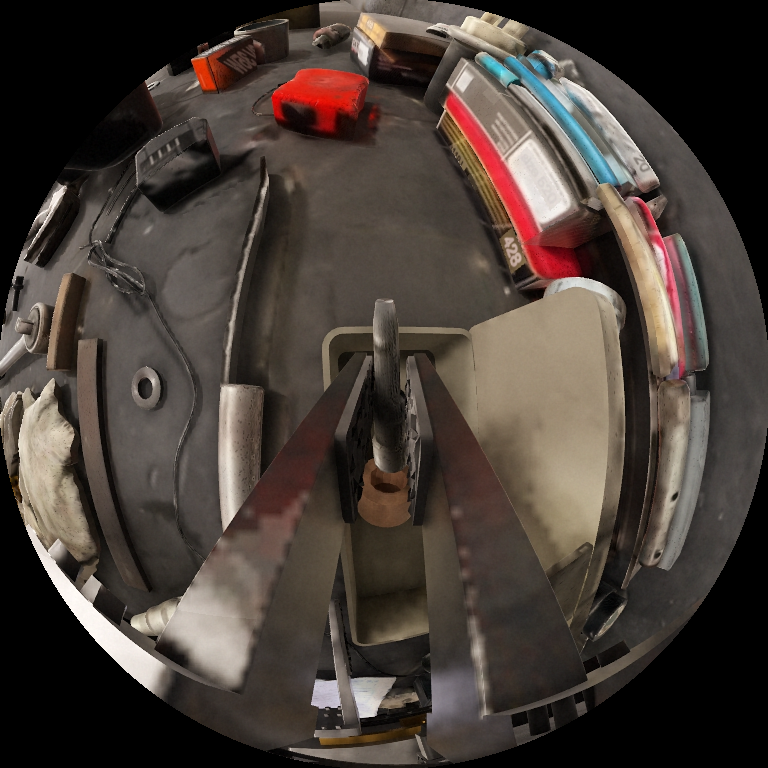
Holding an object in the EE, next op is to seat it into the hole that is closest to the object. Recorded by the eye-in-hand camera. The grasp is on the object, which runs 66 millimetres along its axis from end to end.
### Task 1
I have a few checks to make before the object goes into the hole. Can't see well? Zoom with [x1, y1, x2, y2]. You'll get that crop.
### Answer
[280, 350, 480, 550]
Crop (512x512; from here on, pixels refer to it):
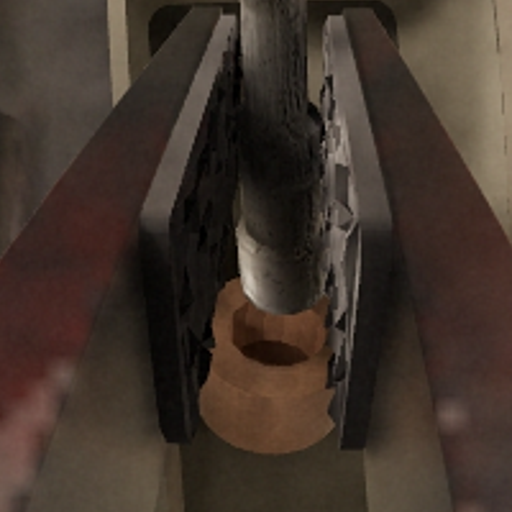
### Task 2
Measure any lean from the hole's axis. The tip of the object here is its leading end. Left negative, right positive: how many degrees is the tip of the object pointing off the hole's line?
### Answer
5°
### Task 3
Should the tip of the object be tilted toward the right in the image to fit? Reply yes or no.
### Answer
no
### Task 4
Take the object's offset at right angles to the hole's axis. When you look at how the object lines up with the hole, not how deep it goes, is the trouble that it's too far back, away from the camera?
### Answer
No
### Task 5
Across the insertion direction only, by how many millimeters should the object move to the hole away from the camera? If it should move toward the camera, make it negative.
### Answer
+3.3 mm
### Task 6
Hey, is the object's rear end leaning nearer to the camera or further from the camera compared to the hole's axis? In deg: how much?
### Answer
7 degrees nearer
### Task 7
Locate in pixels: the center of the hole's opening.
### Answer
(277, 330)
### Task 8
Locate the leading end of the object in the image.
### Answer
(283, 283)
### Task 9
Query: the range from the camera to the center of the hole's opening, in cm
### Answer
12.5 cm
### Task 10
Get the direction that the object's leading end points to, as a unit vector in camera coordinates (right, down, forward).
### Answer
[0.04, 0.80, 0.60]
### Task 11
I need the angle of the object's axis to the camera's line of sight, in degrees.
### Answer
37
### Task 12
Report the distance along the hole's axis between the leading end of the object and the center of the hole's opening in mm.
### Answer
16.0 mm
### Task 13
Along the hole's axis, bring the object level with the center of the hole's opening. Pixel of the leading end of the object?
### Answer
(276, 344)
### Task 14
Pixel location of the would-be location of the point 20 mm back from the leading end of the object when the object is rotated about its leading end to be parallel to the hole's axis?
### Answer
(294, 188)
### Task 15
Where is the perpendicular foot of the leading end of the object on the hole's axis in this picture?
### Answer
(284, 269)
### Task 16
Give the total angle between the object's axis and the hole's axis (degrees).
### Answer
8
